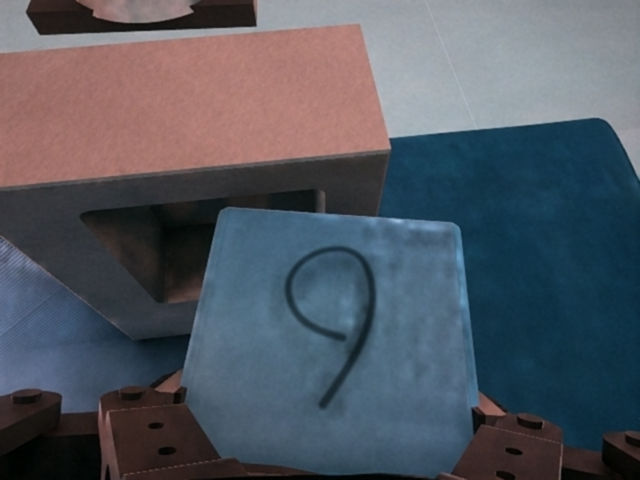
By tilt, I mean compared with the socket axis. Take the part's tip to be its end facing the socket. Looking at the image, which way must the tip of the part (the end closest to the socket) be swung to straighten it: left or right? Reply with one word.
left

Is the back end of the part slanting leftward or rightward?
It slants leftward.

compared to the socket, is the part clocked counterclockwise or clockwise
clockwise

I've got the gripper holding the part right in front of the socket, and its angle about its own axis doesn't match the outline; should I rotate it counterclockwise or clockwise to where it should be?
Rotate it 2° counterclockwise.

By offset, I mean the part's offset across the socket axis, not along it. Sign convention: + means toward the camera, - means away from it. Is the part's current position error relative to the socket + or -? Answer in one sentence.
The error is +.

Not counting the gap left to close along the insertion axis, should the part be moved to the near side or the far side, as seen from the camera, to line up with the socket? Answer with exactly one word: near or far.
far

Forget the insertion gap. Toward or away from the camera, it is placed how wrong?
Too much toward the camera

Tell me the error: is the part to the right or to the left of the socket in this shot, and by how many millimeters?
To the right, 38.5 millimeters

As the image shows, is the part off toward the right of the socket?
Yes
